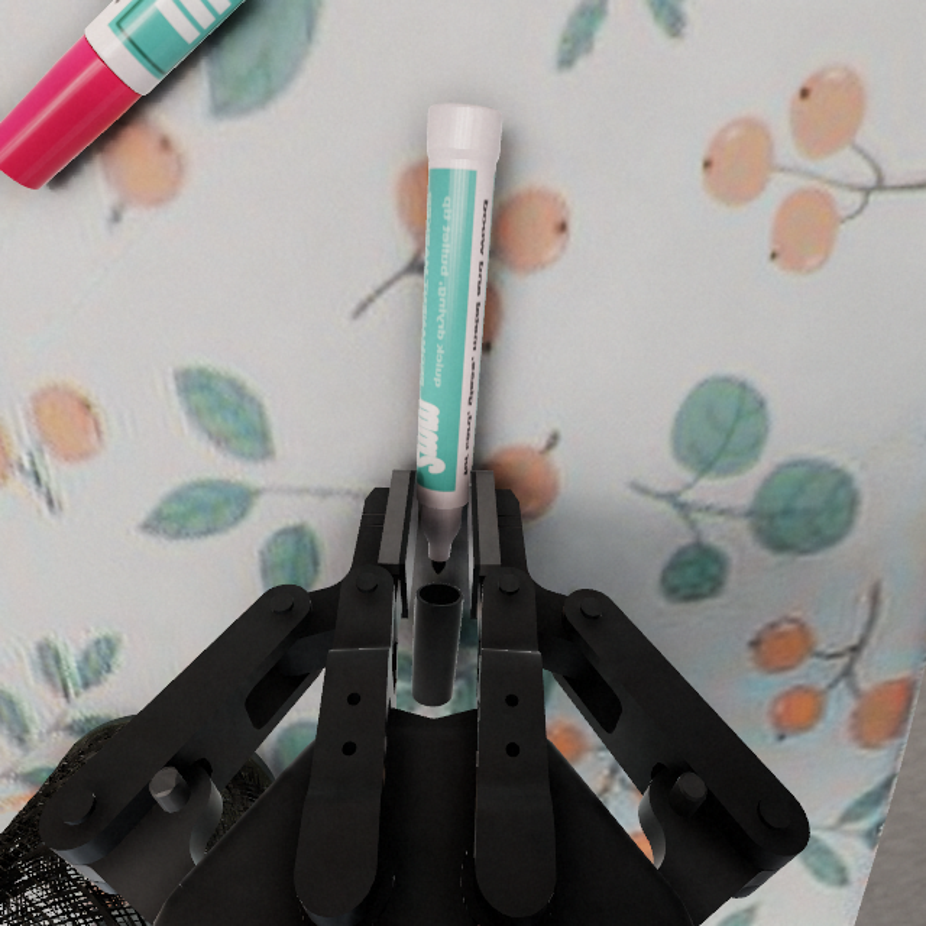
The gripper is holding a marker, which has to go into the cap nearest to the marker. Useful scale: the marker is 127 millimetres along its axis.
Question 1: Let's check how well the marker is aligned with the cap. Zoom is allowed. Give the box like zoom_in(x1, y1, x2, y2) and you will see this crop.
zoom_in(360, 490, 540, 670)
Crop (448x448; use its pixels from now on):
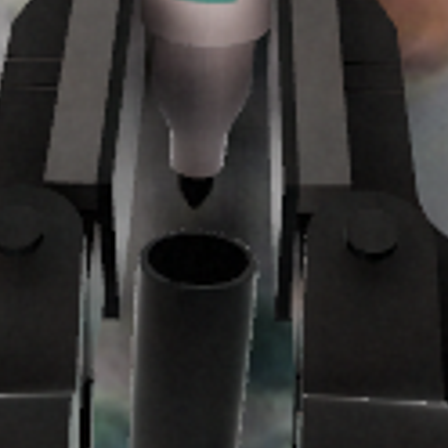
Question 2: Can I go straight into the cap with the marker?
Not yet. Swing the marker's tail end 5° farther from the camera, pivoting on its leading end. Move the marker 2.2 mm closer to the camera. Then slide it straight in.
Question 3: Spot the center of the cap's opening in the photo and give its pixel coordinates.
[198, 258]
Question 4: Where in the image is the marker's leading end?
[194, 205]
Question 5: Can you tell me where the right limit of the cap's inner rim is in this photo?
[249, 262]
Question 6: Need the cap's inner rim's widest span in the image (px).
101
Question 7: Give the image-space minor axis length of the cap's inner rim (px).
51
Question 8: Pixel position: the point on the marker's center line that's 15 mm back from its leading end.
[200, 100]
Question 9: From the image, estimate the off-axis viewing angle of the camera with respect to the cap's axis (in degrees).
60
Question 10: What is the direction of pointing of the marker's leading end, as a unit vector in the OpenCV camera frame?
[-0.07, 0.92, 0.38]
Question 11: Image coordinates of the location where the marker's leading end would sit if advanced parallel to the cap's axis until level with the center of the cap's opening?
[191, 249]
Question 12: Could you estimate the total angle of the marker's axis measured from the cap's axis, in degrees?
5
